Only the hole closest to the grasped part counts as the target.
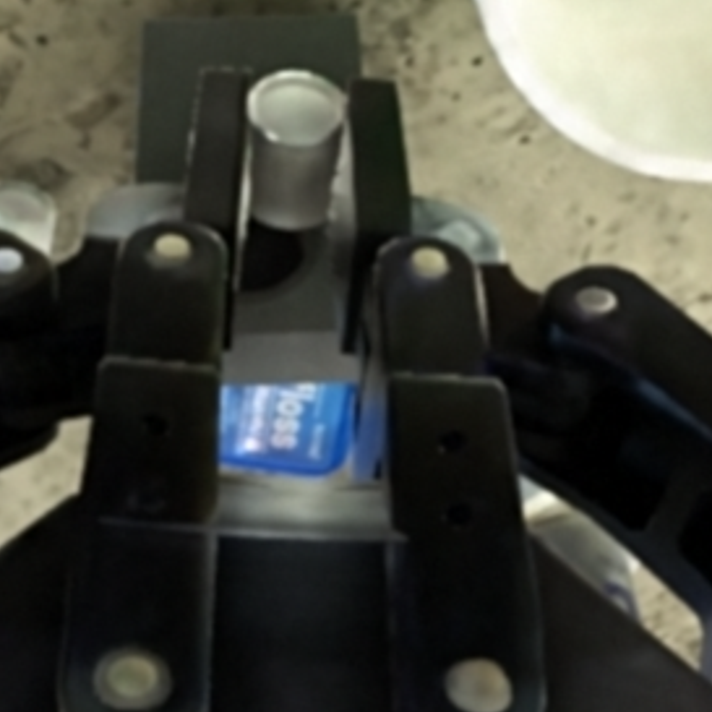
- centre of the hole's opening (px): (245,238)
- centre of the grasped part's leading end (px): (290,186)
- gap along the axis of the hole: 18.6 mm
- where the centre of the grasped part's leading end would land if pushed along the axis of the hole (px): (291,243)
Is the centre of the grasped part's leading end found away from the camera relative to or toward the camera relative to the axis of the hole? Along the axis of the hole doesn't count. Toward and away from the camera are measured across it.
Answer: toward
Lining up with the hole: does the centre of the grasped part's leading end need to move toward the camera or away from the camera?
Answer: away
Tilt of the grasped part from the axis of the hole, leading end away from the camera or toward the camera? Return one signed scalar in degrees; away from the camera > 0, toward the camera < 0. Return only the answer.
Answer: -8.3
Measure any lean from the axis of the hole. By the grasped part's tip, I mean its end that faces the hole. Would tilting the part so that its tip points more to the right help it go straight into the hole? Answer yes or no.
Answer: yes
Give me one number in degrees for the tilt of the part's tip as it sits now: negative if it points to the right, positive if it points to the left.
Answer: +4.0°
